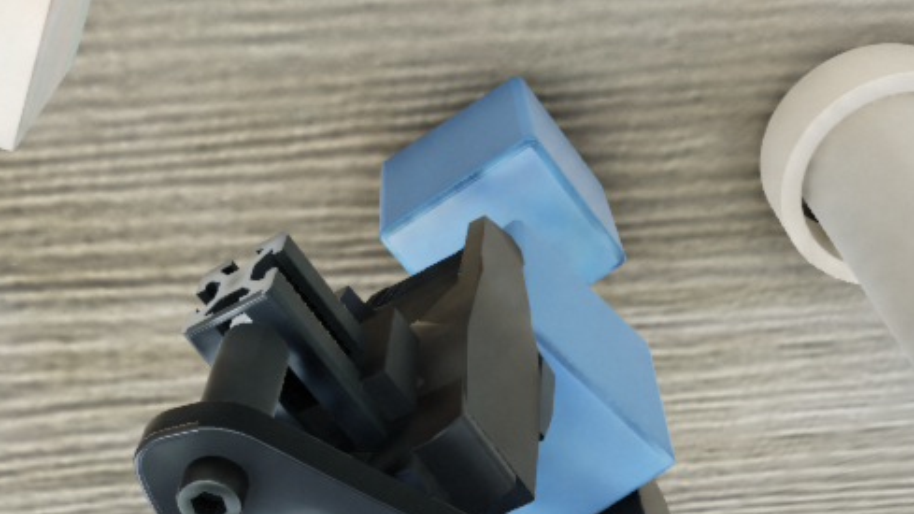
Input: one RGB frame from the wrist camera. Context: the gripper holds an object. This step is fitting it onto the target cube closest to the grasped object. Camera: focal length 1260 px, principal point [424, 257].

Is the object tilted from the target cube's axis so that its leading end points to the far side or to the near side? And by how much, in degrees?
2° to the near side
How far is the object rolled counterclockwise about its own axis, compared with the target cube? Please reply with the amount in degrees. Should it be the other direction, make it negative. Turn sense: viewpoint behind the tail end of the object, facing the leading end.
6
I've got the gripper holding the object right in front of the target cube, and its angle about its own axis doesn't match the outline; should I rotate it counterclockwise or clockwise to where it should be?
Rotate it 6° clockwise.
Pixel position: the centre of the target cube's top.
[504, 250]
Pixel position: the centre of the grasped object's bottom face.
[506, 339]
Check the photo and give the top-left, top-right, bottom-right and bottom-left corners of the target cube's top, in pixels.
[375, 237], [532, 132], [630, 263], [478, 357]
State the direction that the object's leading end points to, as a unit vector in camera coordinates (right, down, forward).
[0.02, -0.51, 0.86]
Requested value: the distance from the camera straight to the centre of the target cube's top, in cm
20.6 cm
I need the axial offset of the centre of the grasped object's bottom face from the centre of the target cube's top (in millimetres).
27
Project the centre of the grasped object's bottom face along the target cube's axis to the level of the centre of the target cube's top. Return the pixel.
[493, 251]
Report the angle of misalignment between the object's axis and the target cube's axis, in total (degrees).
3
